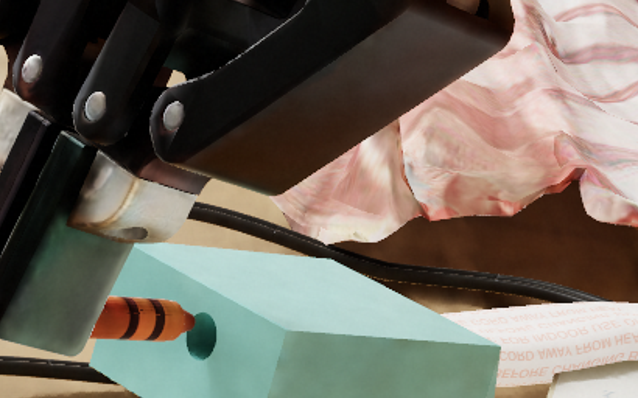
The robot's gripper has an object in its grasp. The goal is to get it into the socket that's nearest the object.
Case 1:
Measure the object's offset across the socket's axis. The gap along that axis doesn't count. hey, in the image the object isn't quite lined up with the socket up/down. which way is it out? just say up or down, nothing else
up

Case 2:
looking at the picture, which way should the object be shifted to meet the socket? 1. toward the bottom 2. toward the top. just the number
1

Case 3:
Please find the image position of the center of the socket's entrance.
(201, 336)

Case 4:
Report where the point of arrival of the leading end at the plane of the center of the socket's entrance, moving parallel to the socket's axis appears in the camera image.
(198, 322)

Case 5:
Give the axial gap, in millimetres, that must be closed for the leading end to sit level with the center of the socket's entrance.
2 mm

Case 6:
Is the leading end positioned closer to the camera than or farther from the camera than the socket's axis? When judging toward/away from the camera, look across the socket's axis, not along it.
Farther

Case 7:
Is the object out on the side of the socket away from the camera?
Yes

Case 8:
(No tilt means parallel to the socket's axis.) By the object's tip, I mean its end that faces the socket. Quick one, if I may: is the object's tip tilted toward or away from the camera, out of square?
Away

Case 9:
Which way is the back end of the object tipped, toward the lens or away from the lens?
Toward the lens

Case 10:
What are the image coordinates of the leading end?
(190, 322)

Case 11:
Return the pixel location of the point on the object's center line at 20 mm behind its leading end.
(112, 317)

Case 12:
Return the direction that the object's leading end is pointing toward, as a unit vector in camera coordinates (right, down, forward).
[0.70, 0.07, 0.71]

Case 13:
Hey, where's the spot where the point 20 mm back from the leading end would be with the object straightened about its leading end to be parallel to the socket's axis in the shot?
(108, 315)
